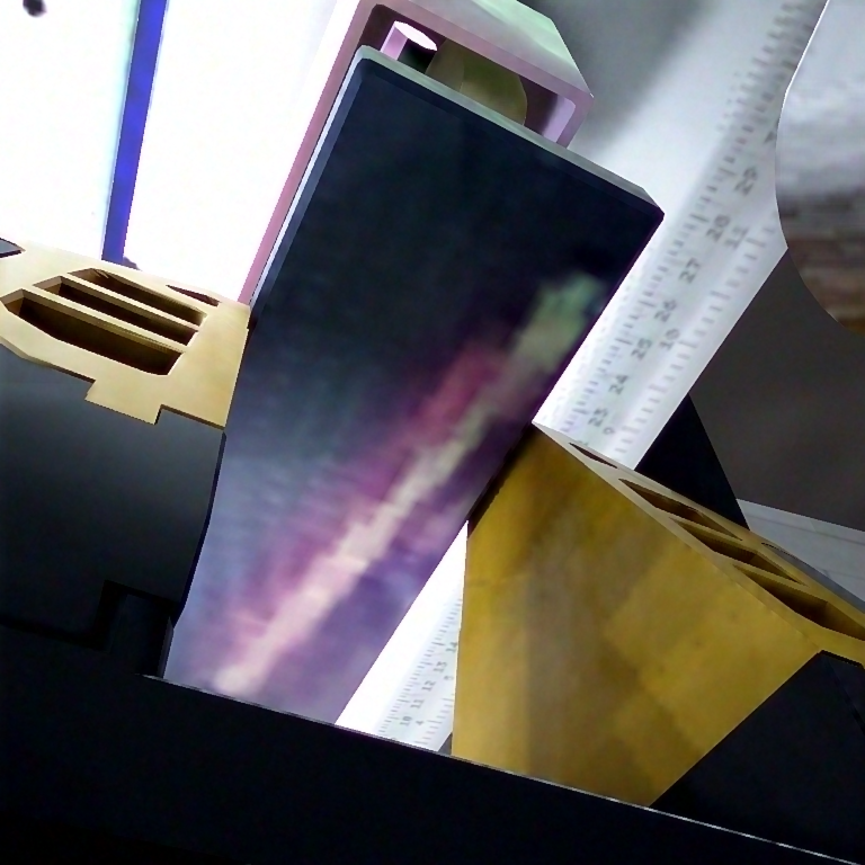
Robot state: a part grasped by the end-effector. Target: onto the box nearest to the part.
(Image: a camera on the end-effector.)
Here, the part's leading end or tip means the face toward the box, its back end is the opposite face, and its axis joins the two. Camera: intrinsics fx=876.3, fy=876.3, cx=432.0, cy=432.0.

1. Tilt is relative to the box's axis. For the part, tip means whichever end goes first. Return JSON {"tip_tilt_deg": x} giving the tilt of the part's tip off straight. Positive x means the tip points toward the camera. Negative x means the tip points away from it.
{"tip_tilt_deg": -7}

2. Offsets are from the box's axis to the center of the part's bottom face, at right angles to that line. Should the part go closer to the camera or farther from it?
Closer

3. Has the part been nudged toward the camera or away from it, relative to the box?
Away from it

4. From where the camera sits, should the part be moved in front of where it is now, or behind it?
in front
